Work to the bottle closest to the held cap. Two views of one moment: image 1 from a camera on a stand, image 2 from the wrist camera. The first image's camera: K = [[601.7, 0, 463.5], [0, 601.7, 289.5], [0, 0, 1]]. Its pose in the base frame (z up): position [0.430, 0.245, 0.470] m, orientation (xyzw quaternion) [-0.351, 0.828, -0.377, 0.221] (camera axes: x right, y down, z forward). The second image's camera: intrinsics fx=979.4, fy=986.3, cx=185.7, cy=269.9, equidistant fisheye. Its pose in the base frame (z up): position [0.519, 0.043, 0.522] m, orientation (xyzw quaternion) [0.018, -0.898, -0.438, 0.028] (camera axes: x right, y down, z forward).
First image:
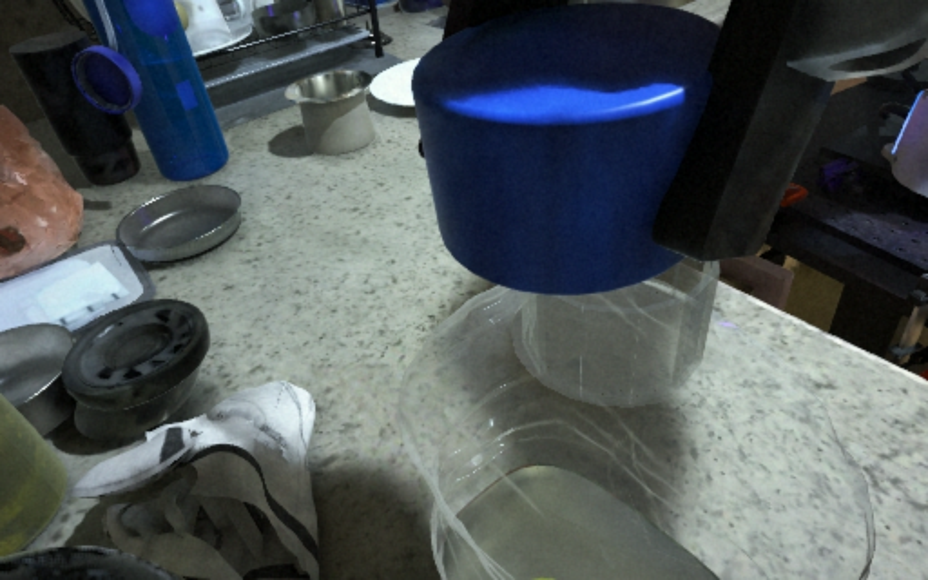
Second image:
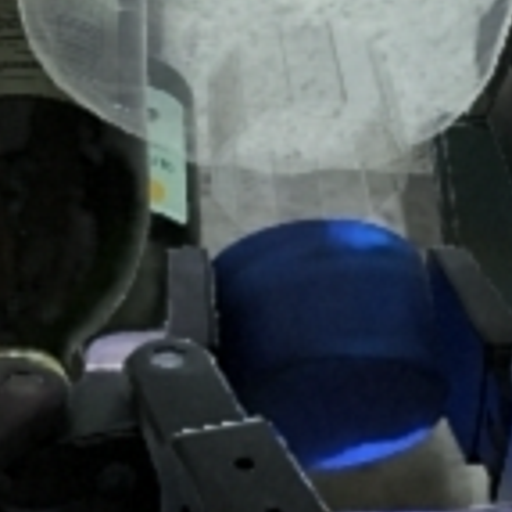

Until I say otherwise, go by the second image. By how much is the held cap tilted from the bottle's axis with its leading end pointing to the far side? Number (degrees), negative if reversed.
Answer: -2
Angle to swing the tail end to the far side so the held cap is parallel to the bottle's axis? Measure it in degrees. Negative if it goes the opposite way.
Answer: -2
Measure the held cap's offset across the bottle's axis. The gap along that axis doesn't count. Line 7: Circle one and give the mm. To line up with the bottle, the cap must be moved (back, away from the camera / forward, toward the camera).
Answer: Forward, toward the camera, 13.4 mm
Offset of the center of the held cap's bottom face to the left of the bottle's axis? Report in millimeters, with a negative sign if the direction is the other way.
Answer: +3.1
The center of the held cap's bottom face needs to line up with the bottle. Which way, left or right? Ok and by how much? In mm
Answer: right, 3.1 mm
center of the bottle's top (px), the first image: (616, 250)
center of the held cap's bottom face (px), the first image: (569, 213)
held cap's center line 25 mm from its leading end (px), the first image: (564, 57)
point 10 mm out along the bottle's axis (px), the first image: (619, 203)
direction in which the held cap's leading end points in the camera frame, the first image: [0.14, 0.76, 0.64]
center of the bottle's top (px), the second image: (311, 175)
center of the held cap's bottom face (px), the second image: (311, 287)
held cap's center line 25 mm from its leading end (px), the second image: (325, 413)
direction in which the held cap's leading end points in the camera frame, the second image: [-0.03, -0.81, 0.58]
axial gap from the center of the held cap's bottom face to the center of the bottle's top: 14.6 mm
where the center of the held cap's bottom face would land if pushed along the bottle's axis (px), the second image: (302, 225)
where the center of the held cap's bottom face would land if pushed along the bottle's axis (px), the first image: (568, 285)
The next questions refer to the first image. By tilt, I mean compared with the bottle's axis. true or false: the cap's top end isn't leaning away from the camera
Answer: true
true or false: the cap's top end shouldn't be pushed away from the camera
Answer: false
